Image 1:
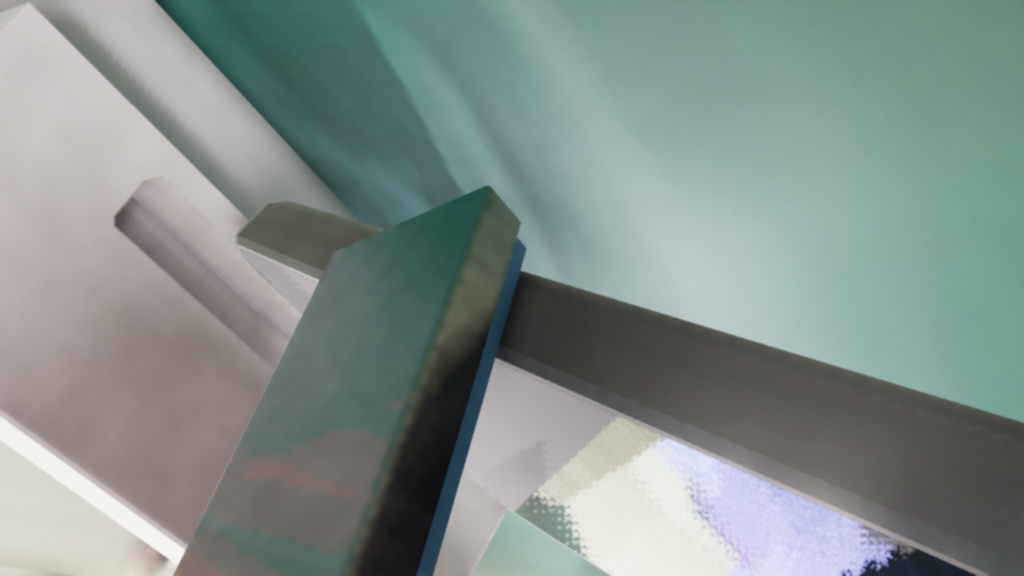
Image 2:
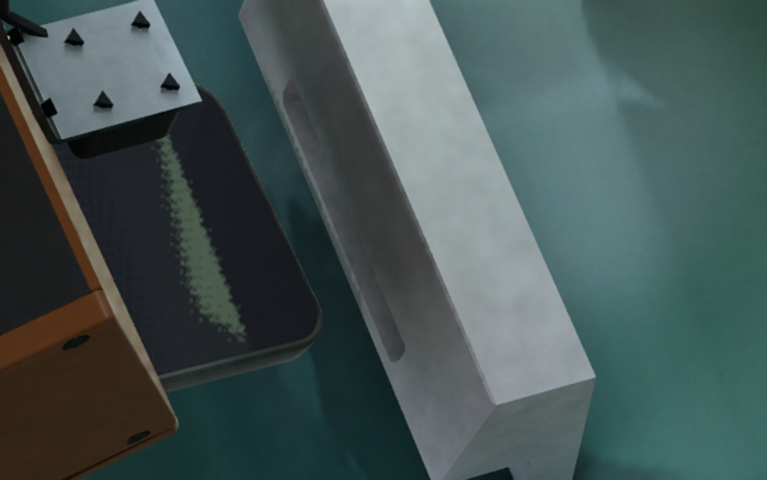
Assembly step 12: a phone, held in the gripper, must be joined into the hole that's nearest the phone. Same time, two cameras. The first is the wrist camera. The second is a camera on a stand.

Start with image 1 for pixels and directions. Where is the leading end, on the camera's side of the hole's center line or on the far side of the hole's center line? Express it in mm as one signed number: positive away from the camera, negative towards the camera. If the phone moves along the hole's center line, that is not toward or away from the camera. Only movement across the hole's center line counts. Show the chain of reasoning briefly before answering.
Image 1: leading end at (386, 359), hole at (289, 341)
Image 2: leading end at (264, 212), hole at (341, 220)
Let g be the gap along the axis, d the offset away from image 1's camera, and s the offset downward in image 1
s ≈ 1.1 mm
In image 1 it looks 17.7 mm out along the axis: 0.55 g + 0.84 d = 17.7
In image 2 it looks 18.9 mm out along the axis: 0.93 g + 0.3 d - 0.22 s = 18.9
Solving: g = 17.5 mm, d = 9.6 mm
=> 9.6
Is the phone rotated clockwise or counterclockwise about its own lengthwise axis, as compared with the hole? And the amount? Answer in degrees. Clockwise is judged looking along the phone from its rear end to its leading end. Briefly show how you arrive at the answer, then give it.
Across its leading end, its midline runs from (368, 380) to (404, 339)
Matched to the hole, that would run from (369, 380) to (404, 338)
So it's rolled about 1° clockwise
=> 1° clockwise
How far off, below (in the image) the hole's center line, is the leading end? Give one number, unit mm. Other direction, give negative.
1.1
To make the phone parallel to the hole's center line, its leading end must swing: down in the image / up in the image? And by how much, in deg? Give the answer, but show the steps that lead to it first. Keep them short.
Leading end at (386, 359)
50 mm back along its center line: (533, 436)
If it were straight, that would be at (590, 386)
The difference has a component of 56.0 px down in the image
At about 6.77 px/mm, that's 56.0 / 6.77 = 8.3 mm
Its rear end leans asin(8.3 / 50) = 10° that way, so its leading end points up in the image
=> 10° down
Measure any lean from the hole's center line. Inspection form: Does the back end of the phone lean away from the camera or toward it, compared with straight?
The back end leans 11° toward the camera.
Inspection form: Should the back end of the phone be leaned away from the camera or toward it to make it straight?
The back end should be leaned 11° away from the camera.
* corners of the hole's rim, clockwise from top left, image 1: (154, 167), (432, 436), (402, 485), (109, 221)
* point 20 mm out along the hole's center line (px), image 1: (353, 349)
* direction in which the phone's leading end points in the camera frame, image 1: [-0.52, -0.17, 0.84]
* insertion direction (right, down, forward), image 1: [-0.69, -0.04, 0.72]
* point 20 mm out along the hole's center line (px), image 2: (271, 237)
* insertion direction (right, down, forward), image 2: [0.89, -0.22, 0.39]
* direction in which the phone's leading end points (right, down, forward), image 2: [0.78, -0.18, 0.61]
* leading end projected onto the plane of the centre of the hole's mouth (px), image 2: (325, 198)
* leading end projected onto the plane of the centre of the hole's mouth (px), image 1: (331, 352)
